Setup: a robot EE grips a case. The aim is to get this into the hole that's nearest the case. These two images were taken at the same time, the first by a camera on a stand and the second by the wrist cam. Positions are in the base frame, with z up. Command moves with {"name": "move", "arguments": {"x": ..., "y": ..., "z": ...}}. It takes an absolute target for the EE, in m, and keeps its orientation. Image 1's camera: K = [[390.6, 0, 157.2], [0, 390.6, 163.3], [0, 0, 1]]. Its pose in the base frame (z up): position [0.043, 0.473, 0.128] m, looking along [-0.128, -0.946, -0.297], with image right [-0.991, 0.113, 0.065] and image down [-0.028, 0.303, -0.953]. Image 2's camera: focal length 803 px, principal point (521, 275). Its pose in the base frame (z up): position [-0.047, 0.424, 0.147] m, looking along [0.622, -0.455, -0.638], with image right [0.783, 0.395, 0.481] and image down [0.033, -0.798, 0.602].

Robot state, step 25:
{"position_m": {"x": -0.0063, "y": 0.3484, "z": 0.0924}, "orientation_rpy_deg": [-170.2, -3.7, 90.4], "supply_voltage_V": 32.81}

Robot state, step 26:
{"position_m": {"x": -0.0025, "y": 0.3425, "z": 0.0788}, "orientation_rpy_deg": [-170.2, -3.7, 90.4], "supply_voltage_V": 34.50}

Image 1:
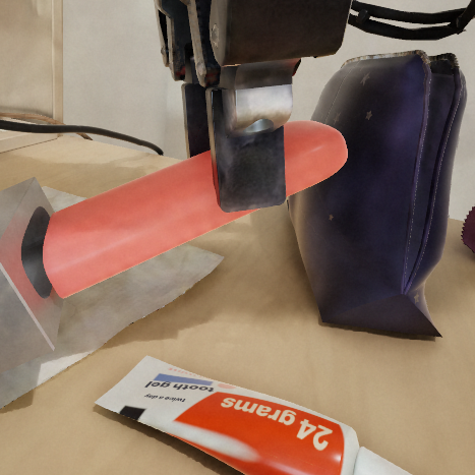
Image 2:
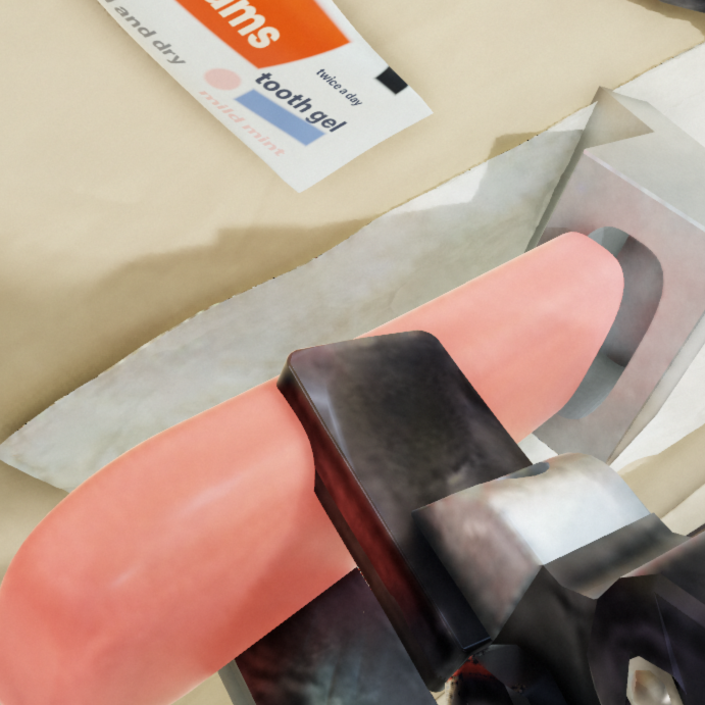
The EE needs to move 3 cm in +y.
{"name": "move", "arguments": {"x": -0.0025, "y": 0.3725, "z": 0.0788}}
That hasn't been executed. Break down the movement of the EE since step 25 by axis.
{"x": 0.0038, "y": -0.0059, "z": -0.0136}
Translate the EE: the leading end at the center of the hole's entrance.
{"name": "move", "arguments": {"x": 0.0022, "y": 0.3455, "z": 0.0822}}
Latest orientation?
[-170.2, -3.7, 90.4]
